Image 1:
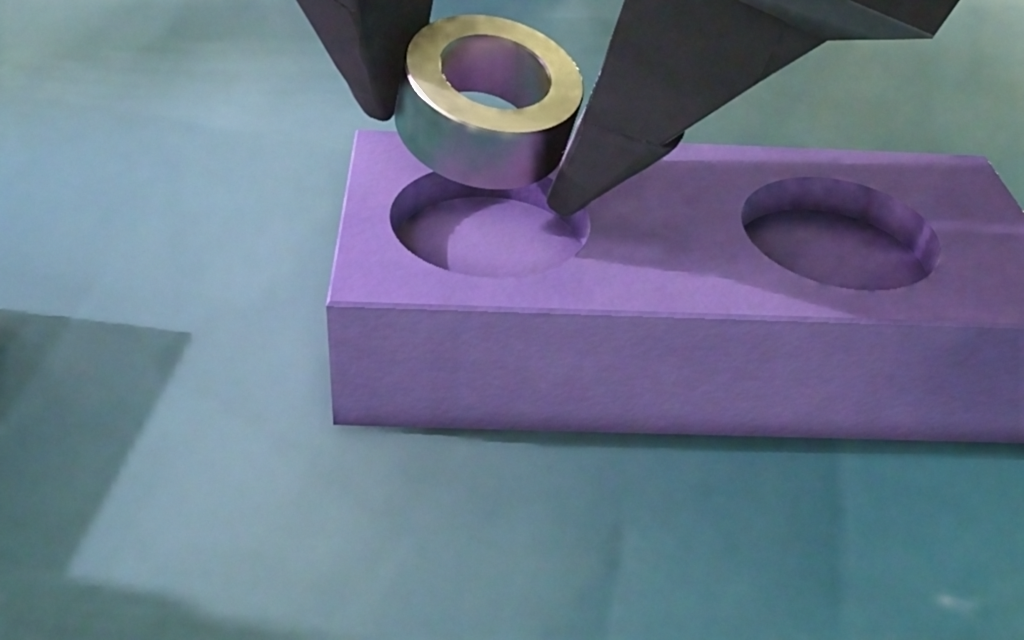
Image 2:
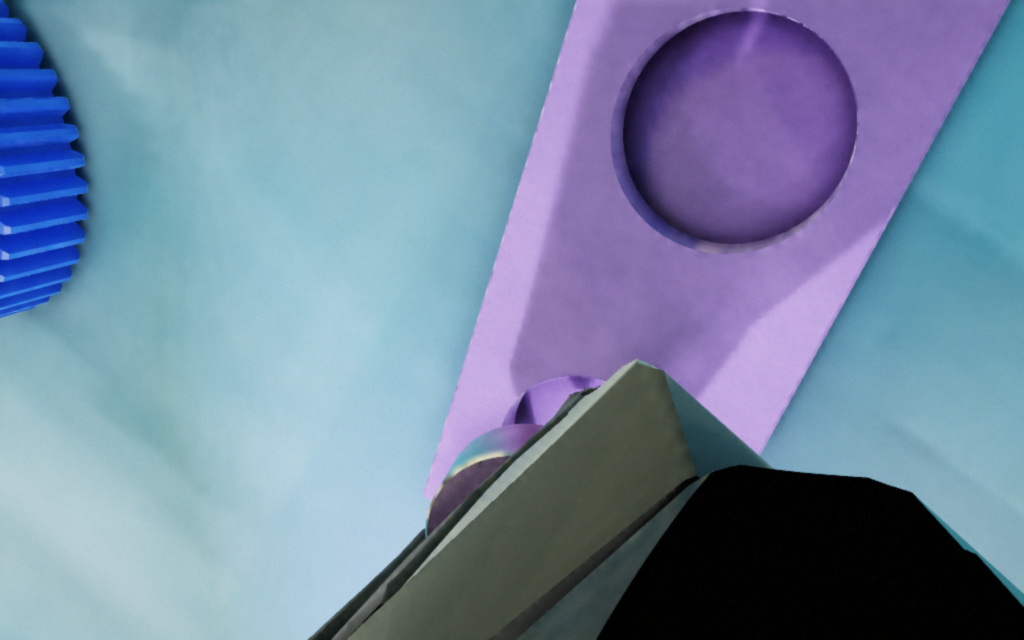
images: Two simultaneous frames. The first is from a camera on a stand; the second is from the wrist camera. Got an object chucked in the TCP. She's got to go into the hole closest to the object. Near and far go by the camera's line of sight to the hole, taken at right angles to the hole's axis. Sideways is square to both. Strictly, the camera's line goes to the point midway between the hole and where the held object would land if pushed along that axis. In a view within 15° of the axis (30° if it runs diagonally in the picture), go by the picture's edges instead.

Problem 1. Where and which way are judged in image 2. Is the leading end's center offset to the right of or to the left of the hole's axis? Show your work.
Leading end at (530, 505), hole at (586, 465)
Gap along the axis ≈ 12.6 mm
Pushed straight in, it lands at (560, 463)
Its miss has a component of 22.0 px to the left
Scale that way ≈ 6.5 px/mm
Offset = 22.0 / 6.5 = 3.4 mm
Answer: left
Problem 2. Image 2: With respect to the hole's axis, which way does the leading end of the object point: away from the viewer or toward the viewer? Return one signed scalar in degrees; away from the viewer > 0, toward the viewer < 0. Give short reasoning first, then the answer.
Leading end at (530, 505)
10 mm back along its center line: (518, 542)
If it were straight, that would be at (501, 544)
The difference has a component of 10.9 px toward the viewer
At about 5.88 px/mm, that's 10.9 / 5.88 = 1.9 mm
Its tail end leans asin(1.9 / 10) = 11° that way, so its leading end points away from the viewer
Answer: 11
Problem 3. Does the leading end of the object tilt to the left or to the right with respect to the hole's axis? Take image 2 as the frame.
left
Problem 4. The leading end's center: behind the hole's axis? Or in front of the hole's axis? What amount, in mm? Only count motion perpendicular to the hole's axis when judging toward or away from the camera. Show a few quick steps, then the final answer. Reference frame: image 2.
Image 2: leading end at (530, 505), hole at (586, 465)
Image 1: leading end at (480, 128), hole at (490, 216)
Let g be the gap along the axis, d the offset away from image 2's camera, and s the offset to the right in image 2
s ≈ -3.4 mm
In image 2 it looks 9.1 mm out along the axis: 0.56 g + 0.83 d + 0.02 s = 9.1
In image 1 it looks 12.5 mm out along the axis: 0.83 g + 0.07 d - 0.56 s = 12.5
Solving: g = 12.5 mm, d = 2.6 mm
Answer: 2.6 mm behind
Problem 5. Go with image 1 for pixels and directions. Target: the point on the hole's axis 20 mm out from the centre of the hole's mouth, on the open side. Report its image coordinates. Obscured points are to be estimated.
(497, 95)
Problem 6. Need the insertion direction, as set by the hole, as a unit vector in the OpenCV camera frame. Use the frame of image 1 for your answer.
[-0.06, 0.77, 0.63]
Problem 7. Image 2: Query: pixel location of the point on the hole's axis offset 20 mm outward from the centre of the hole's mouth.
(538, 537)
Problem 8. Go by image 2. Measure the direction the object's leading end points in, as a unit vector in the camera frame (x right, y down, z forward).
[0.17, -0.24, 0.96]
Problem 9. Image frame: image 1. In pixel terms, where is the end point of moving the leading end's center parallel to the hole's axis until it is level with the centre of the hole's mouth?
(477, 202)
